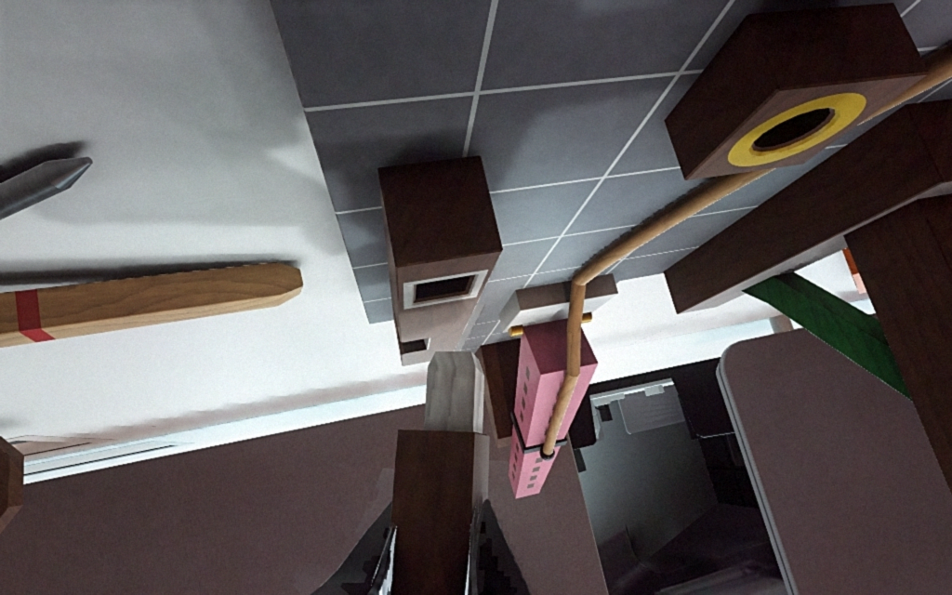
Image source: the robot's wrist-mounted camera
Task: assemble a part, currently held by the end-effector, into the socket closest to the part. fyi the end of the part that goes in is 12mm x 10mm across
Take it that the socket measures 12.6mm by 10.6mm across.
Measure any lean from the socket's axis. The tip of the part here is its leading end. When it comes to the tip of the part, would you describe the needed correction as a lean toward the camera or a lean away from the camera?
Toward
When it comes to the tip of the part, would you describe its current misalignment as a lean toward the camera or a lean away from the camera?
Away
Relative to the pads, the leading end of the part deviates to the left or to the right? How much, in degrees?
0°
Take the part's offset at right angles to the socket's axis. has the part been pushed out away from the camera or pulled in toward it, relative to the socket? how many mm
pushed out away from the camera, 13 mm
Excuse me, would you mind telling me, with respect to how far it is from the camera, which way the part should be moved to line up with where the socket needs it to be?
Nearer the camera
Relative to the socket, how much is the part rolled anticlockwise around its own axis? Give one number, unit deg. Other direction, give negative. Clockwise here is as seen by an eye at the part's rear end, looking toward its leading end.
17
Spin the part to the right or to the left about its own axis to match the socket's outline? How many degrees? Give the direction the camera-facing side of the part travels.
17° right
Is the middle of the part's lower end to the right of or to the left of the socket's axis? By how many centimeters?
0.0 cm
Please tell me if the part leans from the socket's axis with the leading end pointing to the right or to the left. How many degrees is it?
14° right
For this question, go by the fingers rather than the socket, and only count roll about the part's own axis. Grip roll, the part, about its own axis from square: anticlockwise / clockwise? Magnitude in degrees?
8° anticlockwise
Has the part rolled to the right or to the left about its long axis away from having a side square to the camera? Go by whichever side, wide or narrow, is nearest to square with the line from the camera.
left
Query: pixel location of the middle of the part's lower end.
(457, 355)
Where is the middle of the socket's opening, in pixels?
(443, 290)
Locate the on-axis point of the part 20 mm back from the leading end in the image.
(453, 452)
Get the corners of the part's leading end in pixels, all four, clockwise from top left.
(432, 350), (473, 351), (481, 360), (443, 359)
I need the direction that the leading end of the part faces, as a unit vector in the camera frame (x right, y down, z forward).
[0.04, -0.96, 0.28]
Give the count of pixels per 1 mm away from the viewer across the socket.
1.4
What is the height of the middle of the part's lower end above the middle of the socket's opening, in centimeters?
1.1
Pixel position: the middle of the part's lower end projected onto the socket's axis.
(454, 346)
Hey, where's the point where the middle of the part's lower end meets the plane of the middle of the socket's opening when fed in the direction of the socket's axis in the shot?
(447, 306)
